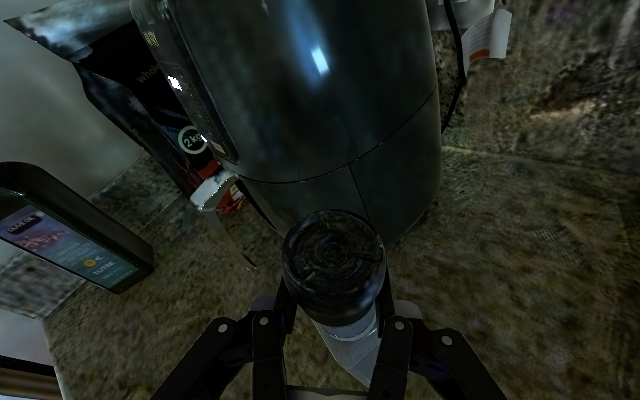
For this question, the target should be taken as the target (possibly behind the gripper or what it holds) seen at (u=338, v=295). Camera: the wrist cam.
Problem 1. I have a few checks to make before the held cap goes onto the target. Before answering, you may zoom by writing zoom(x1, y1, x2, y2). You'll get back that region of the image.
zoom(260, 210, 410, 360)
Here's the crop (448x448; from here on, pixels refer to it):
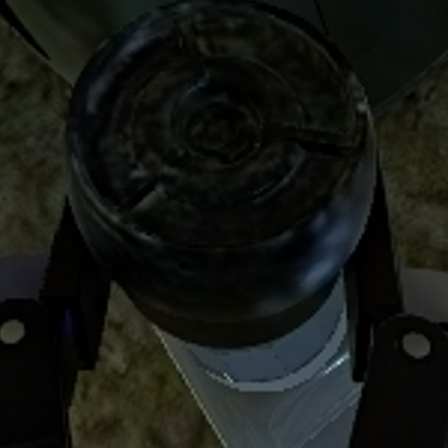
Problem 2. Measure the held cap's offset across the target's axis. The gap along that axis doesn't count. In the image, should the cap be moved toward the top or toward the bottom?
Top
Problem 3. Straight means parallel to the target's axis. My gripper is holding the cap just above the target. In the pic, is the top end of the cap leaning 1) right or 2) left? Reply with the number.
1
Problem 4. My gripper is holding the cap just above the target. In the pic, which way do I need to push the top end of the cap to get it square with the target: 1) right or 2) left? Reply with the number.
2
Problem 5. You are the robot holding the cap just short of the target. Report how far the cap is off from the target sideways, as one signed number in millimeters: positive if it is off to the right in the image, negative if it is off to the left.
+3.6 mm
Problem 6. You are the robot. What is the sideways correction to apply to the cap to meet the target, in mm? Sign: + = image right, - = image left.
-3.6 mm
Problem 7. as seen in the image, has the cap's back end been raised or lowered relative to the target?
it's been raised.
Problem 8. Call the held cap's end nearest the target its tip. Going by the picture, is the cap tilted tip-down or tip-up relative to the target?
tip-down
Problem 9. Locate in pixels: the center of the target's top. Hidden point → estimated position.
[235, 256]
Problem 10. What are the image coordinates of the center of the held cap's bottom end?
[227, 228]
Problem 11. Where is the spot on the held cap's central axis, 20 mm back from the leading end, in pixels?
[222, 177]
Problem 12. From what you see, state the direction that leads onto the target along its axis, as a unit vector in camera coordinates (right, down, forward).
[0.30, 0.64, 0.70]
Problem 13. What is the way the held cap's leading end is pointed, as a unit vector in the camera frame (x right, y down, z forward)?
[0.08, 0.69, 0.72]
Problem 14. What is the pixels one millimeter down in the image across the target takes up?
4.4
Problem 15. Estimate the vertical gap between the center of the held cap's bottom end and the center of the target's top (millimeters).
21.2
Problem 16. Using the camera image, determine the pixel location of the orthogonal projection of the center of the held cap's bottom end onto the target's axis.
[209, 215]
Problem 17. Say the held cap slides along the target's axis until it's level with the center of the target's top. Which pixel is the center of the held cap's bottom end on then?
[252, 269]
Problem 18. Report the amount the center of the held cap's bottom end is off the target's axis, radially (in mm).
4.9
